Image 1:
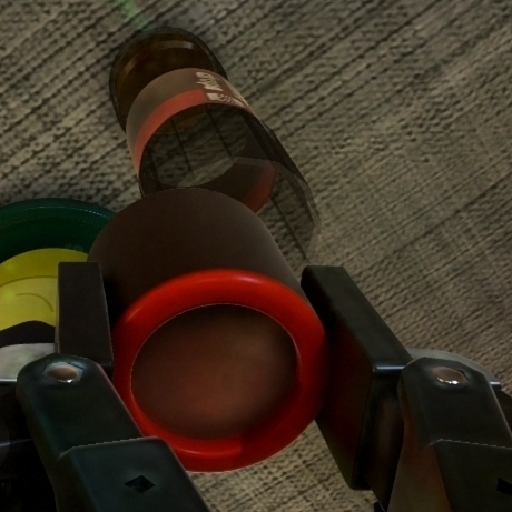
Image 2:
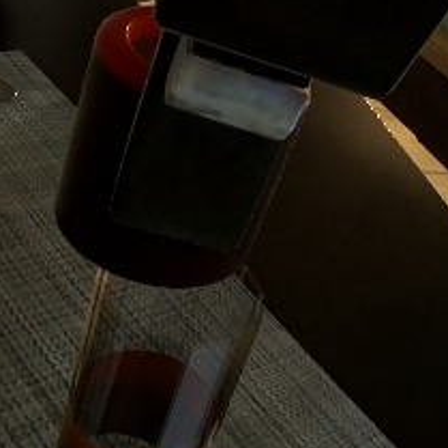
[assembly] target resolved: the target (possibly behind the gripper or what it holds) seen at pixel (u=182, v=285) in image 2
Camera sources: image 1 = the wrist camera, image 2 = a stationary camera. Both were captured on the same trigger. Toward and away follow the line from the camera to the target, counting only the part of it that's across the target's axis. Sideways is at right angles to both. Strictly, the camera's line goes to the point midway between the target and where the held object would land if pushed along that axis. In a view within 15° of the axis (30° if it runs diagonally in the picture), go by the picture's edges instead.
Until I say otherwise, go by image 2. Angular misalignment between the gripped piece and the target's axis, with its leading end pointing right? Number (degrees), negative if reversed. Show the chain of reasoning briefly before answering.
Leading end at (155, 222)
10 mm back along its center line: (167, 181)
If it were straight, that would be at (166, 181)
The difference has a component of 0.9 px right
At about 5.34 px/mm, that's 0.9 / 5.34 = 0.2 mm
Its tail end leans asin(0.2 / 10) = 1° that way, so its leading end points left
Final answer: -1
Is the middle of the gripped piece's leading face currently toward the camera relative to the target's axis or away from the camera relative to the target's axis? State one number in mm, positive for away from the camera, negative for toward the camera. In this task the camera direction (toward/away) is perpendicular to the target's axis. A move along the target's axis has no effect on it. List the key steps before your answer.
Image 2: leading end at (155, 222), target at (182, 285)
Image 1: leading end at (181, 280), target at (236, 235)
Let g be the gap along the axis, d the offset away from image 2's camera, and s the offset to the right in image 2
s ≈ -8.5 mm
In image 2 it looks 10.3 mm out along the axis: 0.76 g + 0.65 d + 0.02 s = 10.3
In image 1 it looks 4.0 mm out along the axis: 0.46 g - 0.47 d - 0.75 s = 4.0
Solving: g = 5.1 mm, d = 10.1 mm
Final answer: 10.1
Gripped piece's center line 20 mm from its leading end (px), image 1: (196, 331)
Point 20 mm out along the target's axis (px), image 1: (256, 282)
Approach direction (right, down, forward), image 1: [-0.03, -0.44, 0.90]
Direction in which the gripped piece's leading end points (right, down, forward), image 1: [-0.02, -0.42, 0.91]
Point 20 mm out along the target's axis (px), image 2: (208, 203)
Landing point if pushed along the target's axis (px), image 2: (149, 242)
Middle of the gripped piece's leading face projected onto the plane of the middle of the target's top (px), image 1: (178, 267)
